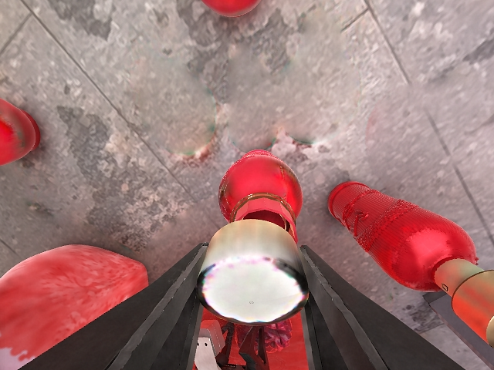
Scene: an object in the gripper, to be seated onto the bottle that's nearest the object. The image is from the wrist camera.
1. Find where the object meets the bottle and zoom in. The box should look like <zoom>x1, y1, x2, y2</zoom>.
<zoom>190, 120, 370, 300</zoom>
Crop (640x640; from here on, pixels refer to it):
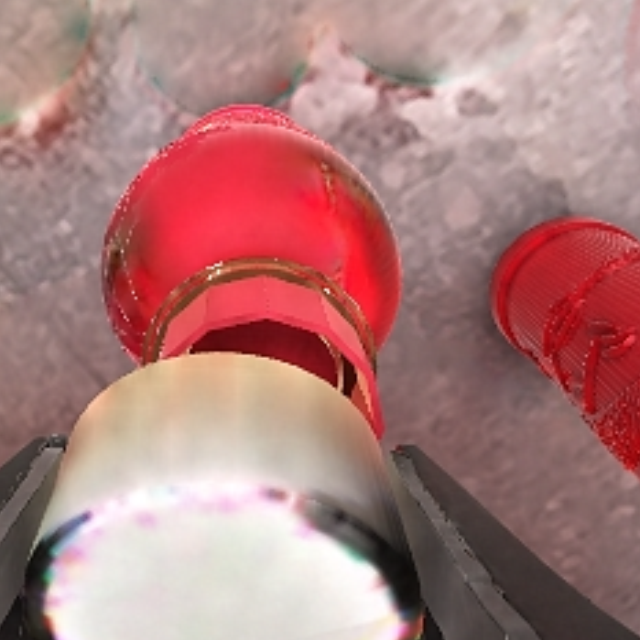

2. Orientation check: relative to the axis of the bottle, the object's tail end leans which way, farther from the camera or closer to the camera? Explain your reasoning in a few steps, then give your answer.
Leading end at (223, 475)
20 mm back along its center line: (219, 608)
If it were straight, that would be at (219, 579)
The difference has a component of 32.1 px farther from the camera
At about 7.12 px/mm, that's 32.1 / 7.12 = 4.5 mm
Its tail end leans asin(4.5 / 20) = 13° that way, so its leading end points closer to the camera
Answer: Farther

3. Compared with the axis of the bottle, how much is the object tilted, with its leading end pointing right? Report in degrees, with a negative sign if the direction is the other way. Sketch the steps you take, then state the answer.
Leading end at (223, 475)
20 mm back along its center line: (219, 608)
If it were straight, that would be at (219, 579)
The difference has a component of 1.6 px left
At about 8.53 px/mm, that's 1.6 / 8.53 = 0.2 mm
Its tail end leans asin(0.2 / 20) = 1° that way, so its leading end points right
Answer: +1

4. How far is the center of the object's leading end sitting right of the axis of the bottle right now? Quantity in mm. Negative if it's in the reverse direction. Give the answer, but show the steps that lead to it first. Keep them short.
Leading end at (223, 475), bottle at (262, 424)
Gap along the axis ≈ 14.9 mm
Pushed straight on, it lands at (224, 421)
Its miss has a component of 37.8 px left
Scale that way ≈ 5.99 px/mm
Offset = 37.8 / 5.99 = 6.3 mm
Answer: -6.3

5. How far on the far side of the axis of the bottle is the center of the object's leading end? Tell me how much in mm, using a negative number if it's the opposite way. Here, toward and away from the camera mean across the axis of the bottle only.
-0.5

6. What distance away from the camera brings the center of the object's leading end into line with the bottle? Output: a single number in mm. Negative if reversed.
+0.5

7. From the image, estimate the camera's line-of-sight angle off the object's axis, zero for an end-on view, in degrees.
48

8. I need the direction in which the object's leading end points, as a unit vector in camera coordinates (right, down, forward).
[0.05, -0.46, 0.89]

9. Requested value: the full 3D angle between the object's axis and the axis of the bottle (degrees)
13
